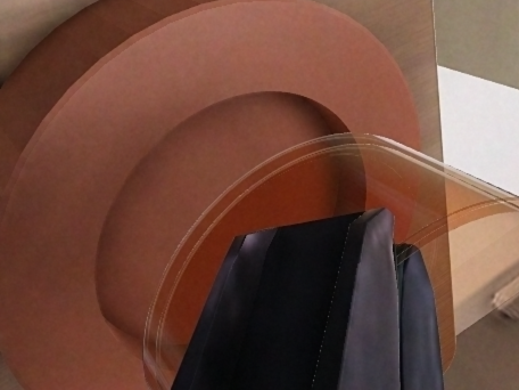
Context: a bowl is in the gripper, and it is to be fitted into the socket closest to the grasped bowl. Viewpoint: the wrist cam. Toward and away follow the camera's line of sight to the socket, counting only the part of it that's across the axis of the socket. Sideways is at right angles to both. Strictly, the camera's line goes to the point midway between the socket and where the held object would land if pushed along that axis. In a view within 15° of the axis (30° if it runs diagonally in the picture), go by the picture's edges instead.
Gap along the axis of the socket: 34.7 mm
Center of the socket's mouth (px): [247, 240]
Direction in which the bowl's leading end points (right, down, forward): [-0.56, -0.39, 0.73]
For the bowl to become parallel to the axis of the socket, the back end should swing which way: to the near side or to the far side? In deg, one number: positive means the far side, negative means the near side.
-1
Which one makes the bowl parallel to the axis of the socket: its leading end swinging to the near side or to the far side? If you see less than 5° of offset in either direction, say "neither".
neither
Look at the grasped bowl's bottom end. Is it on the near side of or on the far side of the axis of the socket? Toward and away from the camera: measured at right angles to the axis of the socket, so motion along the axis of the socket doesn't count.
Near side
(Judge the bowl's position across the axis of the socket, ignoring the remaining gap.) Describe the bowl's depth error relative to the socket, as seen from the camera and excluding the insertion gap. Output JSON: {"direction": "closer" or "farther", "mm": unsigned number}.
{"direction": "closer", "mm": 7.7}
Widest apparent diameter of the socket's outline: 314 px
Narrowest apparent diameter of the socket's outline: 231 px
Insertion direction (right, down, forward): [-0.56, -0.37, 0.74]
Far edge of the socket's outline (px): [319, 305]
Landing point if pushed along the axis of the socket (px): [230, 227]
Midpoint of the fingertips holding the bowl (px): [345, 244]
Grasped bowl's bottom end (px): [306, 295]
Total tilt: 1°
